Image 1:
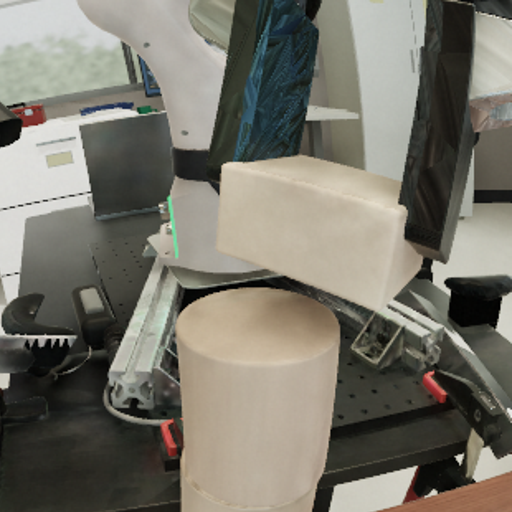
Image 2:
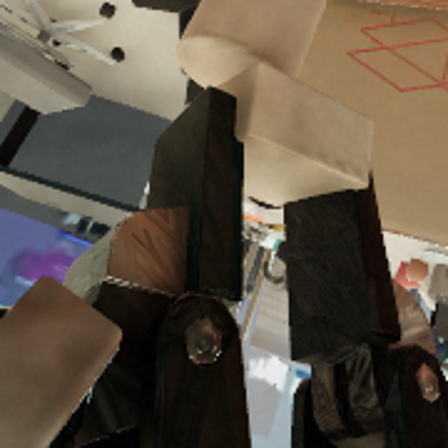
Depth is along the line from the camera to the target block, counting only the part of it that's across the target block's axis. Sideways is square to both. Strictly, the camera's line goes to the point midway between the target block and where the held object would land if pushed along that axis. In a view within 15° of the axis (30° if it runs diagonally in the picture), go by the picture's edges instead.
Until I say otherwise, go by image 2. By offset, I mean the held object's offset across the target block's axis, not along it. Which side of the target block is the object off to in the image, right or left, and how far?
Right, 12 mm

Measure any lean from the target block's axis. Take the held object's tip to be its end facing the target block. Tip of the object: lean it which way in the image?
Right

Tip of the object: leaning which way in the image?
Left

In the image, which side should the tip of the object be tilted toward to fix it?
Right

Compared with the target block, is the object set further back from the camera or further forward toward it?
Further forward
